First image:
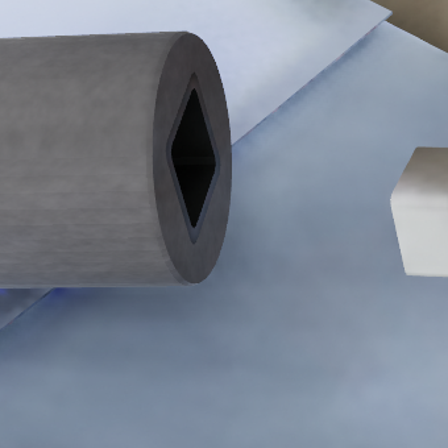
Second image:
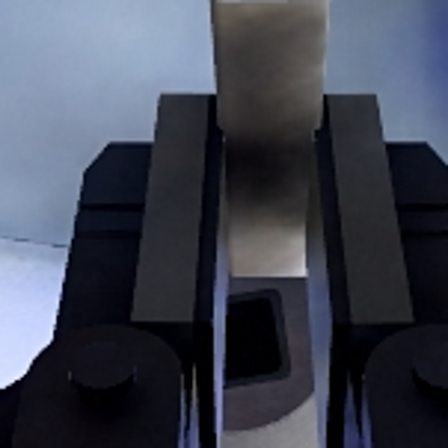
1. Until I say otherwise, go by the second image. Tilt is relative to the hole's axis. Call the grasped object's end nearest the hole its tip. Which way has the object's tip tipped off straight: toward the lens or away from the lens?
Away from the lens, by 3.0°.
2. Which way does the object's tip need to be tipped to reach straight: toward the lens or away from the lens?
Toward the lens, by 3.0°.
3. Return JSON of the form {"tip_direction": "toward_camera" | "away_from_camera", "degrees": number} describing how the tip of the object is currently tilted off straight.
{"tip_direction": "away_from_camera", "degrees": 3.0}
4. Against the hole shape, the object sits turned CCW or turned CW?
CW
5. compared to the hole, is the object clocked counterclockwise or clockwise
clockwise
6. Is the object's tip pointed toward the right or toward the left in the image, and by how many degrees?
Toward the left, 6.1°
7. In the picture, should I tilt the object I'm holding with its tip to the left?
No
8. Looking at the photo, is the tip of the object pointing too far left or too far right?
It's pointing too far left.
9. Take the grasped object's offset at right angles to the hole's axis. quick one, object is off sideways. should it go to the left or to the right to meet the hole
to the left
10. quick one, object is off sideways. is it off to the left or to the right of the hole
to the right
